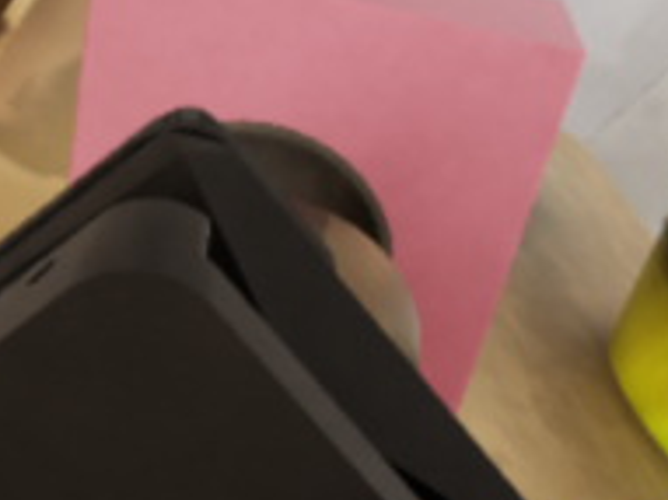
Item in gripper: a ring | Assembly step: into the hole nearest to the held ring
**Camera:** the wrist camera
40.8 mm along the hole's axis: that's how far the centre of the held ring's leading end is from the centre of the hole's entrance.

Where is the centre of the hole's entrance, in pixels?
(250, 251)
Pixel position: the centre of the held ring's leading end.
(261, 333)
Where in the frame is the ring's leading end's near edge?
(307, 201)
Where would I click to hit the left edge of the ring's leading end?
(114, 283)
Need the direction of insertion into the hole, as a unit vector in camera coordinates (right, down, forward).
[0.19, -0.41, 0.89]
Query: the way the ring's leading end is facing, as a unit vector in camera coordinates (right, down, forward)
[0.17, -0.40, 0.90]
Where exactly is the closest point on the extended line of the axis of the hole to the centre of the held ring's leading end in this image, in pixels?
(210, 360)
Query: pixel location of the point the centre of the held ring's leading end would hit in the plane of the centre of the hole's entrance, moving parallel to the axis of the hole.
(293, 227)
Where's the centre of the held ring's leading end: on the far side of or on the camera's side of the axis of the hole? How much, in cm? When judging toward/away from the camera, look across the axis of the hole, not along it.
0.9 cm to the camera's side
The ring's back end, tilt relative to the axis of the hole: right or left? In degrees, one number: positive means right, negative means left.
1
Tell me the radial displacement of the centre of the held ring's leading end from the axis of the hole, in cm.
1.2
